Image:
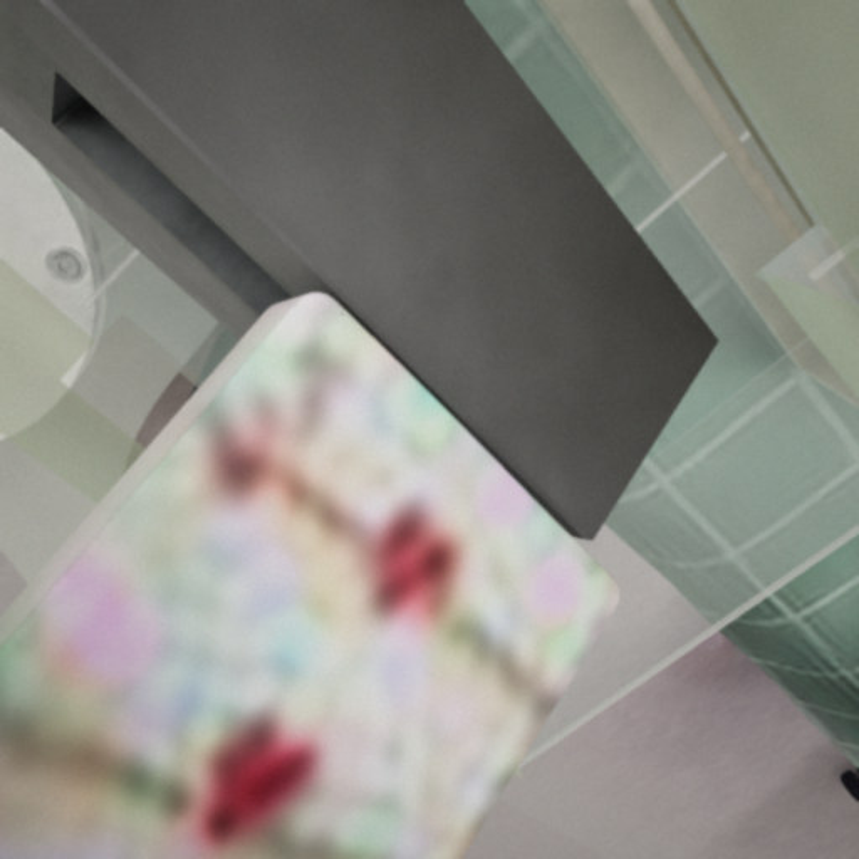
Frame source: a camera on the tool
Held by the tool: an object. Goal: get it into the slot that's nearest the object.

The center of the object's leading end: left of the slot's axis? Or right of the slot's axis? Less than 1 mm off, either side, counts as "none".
right
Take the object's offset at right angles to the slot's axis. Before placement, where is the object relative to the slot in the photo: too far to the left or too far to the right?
It's too far to the right.
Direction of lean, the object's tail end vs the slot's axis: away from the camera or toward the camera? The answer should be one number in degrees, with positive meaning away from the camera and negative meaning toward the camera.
1.3
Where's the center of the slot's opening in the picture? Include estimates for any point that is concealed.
[264, 296]
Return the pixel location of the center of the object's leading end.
[466, 448]
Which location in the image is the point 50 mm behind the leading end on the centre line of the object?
[203, 810]
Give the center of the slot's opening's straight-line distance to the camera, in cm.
9.8 cm
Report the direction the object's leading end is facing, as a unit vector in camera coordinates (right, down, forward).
[0.58, -0.77, 0.25]
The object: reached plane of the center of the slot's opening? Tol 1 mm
yes
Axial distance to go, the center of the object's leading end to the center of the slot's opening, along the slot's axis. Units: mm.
0.6 mm
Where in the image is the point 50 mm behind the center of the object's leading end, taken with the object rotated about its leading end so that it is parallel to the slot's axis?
[202, 814]
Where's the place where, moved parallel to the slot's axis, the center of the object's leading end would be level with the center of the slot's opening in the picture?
[469, 444]
